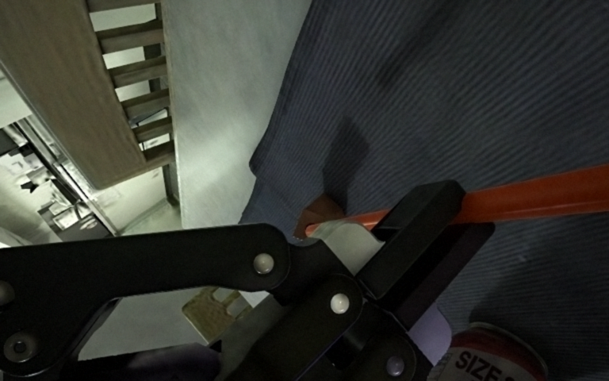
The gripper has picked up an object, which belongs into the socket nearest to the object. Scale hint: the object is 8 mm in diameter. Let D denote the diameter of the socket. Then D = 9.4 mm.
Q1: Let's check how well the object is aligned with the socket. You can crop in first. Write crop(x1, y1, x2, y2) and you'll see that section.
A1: crop(260, 190, 360, 290)
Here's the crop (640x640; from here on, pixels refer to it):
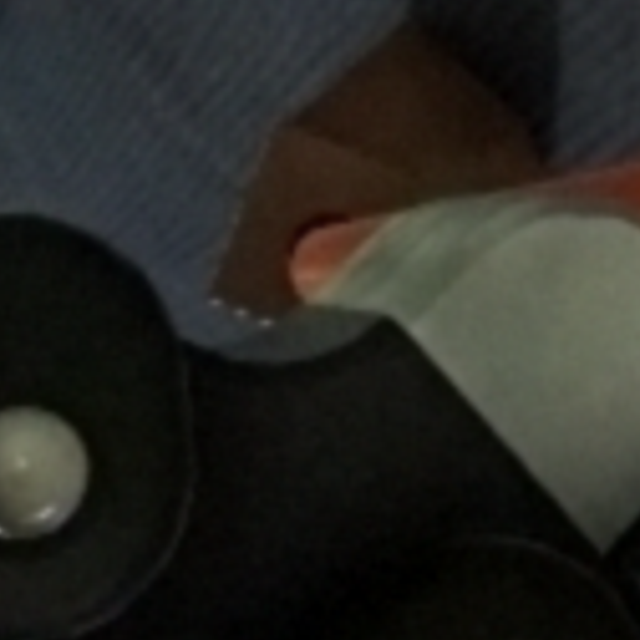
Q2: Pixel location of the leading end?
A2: (329, 269)
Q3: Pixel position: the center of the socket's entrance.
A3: (328, 256)
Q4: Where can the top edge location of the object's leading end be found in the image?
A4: (328, 227)
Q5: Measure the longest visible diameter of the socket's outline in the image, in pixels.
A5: 86
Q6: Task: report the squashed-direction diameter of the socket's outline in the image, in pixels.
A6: 85
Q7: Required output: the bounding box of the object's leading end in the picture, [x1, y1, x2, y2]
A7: [289, 227, 368, 311]
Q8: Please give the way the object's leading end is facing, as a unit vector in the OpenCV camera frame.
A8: [-0.30, 0.16, 0.94]
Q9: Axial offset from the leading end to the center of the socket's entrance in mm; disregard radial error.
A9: Hard to tell when looking along the axis: about 27 to 52 mm. A look from the side would settle it.
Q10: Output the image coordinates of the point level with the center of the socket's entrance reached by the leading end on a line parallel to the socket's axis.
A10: (328, 258)
